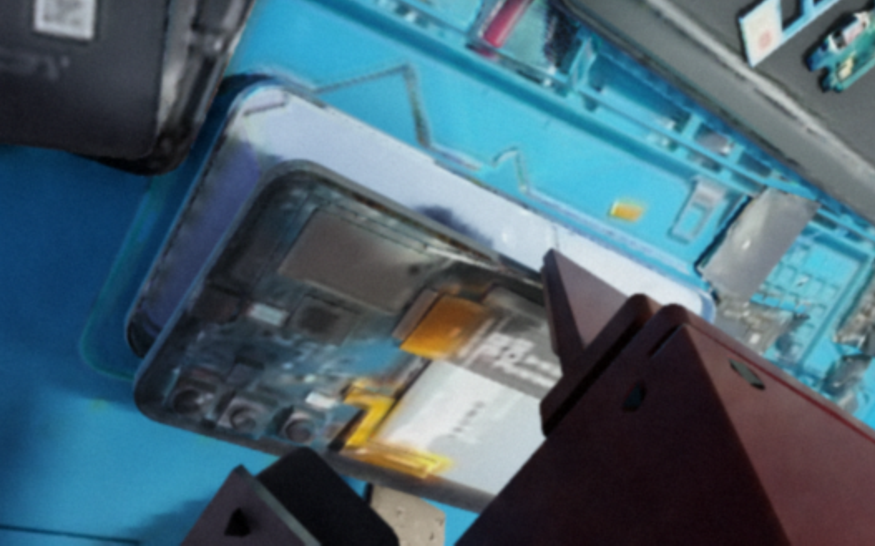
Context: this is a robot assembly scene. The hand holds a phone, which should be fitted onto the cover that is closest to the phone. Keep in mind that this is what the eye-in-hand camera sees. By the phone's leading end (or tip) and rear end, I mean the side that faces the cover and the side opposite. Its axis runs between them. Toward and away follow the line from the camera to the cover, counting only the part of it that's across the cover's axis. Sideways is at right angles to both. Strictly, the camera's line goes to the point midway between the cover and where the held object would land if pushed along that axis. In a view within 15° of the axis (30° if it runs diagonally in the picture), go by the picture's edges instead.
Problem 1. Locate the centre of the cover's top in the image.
(464, 324)

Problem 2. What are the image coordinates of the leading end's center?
(486, 387)

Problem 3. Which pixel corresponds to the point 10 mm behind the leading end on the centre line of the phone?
(496, 415)

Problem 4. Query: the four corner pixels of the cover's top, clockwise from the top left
(253, 67), (728, 302), (601, 491), (107, 354)

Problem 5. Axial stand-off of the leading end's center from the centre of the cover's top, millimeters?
19.3 mm

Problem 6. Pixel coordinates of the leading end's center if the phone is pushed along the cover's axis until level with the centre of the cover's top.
(460, 348)

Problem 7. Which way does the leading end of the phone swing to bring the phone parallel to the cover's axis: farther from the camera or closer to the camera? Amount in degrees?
Farther, 4.0°

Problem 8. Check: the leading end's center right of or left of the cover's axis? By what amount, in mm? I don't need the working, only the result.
Left, 4.9 mm

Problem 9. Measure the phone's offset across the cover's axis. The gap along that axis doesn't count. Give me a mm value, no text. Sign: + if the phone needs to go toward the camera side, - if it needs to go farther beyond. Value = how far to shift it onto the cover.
6.2

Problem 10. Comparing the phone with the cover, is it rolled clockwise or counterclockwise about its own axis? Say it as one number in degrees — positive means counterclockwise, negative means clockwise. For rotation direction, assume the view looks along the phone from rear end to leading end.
-1.5

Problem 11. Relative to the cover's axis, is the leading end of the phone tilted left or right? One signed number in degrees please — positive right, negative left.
10.5

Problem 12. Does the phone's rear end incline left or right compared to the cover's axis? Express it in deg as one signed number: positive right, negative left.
-10.5
